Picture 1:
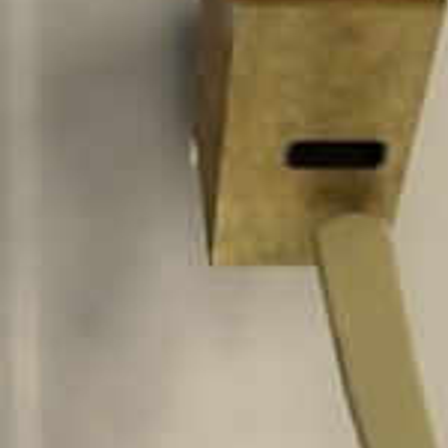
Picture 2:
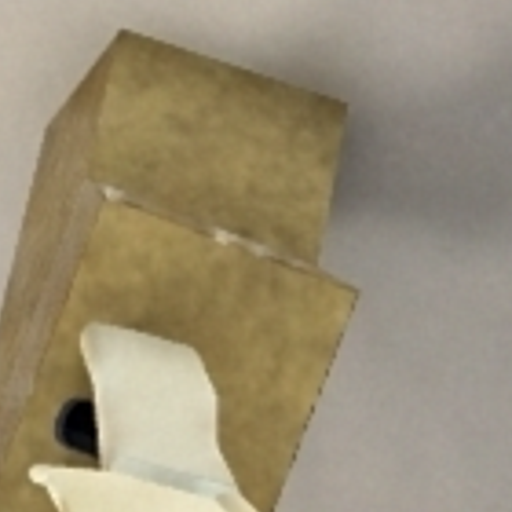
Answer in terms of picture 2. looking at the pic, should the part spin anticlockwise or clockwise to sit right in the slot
clockwise
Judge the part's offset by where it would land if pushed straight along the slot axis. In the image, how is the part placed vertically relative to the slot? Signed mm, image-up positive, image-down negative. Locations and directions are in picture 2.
+10 mm
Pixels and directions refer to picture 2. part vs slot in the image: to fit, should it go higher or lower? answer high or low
low
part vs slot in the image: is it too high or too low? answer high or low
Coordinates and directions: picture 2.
high
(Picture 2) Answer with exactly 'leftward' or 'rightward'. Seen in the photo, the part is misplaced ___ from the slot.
rightward
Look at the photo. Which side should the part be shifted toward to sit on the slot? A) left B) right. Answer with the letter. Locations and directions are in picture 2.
A
